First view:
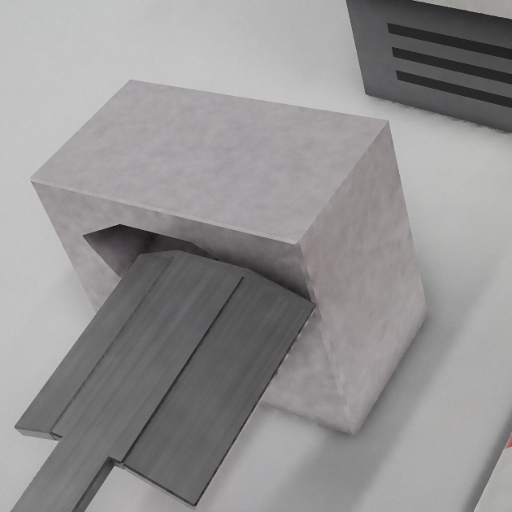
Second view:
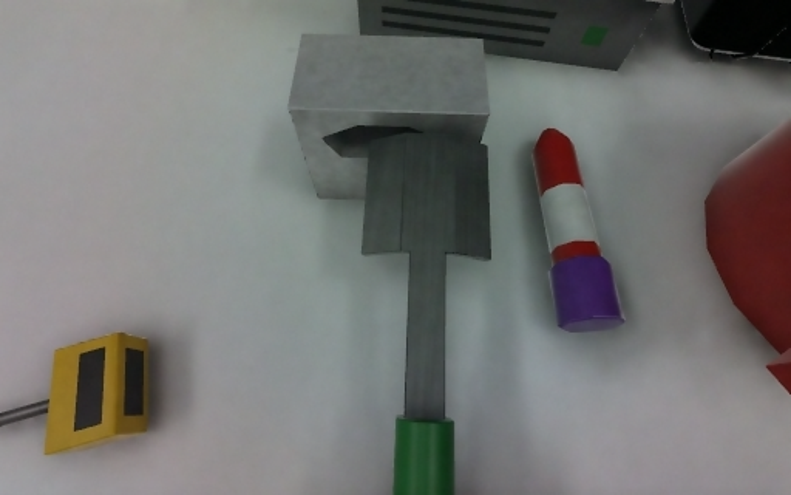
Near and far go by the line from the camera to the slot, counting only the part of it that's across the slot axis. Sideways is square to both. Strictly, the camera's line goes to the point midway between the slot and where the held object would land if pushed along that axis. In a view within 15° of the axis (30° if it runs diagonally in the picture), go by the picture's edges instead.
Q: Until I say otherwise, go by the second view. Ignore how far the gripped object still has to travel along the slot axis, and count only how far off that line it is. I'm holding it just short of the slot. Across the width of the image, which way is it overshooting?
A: To the right.

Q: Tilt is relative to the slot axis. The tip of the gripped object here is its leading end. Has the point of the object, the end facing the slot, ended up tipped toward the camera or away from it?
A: Toward the camera

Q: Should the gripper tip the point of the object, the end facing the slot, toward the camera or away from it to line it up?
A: Away from it

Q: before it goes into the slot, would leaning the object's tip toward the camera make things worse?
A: yes

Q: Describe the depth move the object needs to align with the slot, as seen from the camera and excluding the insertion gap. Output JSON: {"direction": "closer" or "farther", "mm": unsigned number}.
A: {"direction": "farther", "mm": 1}
